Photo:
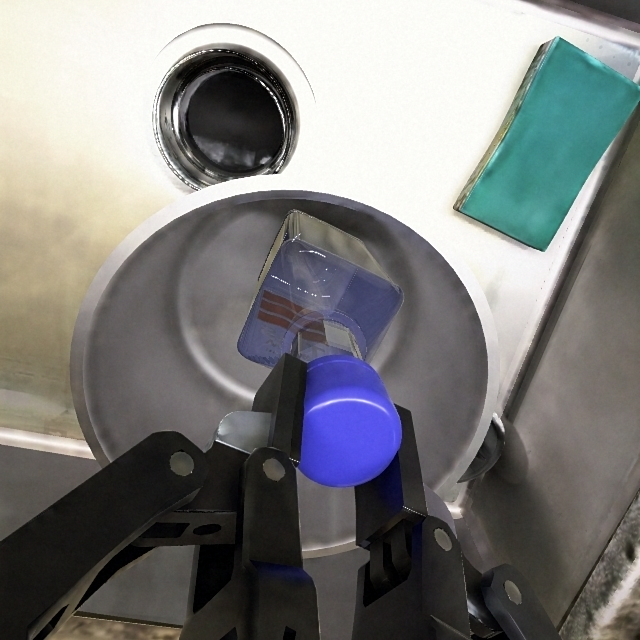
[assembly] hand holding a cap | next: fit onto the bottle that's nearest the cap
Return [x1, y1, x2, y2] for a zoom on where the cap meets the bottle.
[230, 320, 420, 510]
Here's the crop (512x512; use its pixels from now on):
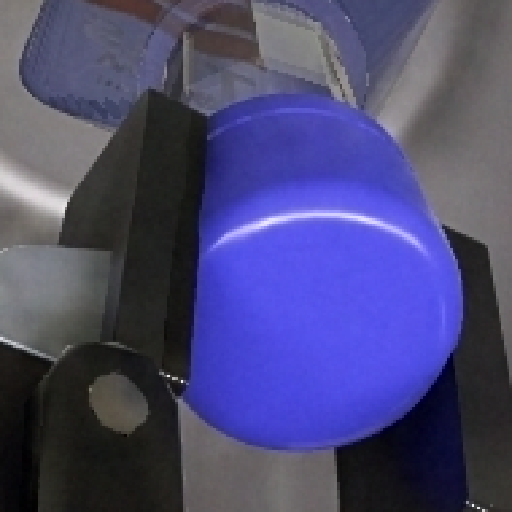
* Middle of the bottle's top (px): [263, 153]
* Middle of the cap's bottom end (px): [282, 220]
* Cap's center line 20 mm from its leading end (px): [312, 320]
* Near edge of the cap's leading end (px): [263, 95]
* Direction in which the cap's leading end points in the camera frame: [-0.11, -0.32, 0.94]
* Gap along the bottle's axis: 11.8 mm
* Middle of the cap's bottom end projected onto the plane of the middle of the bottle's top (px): [274, 171]
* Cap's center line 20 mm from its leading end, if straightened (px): [298, 322]
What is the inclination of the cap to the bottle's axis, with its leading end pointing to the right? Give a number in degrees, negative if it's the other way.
-4
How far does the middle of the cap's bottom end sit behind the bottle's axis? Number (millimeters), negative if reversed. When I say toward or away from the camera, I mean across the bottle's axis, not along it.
2.7
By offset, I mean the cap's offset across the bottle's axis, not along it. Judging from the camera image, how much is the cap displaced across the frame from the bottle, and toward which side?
1.0 mm toward the right
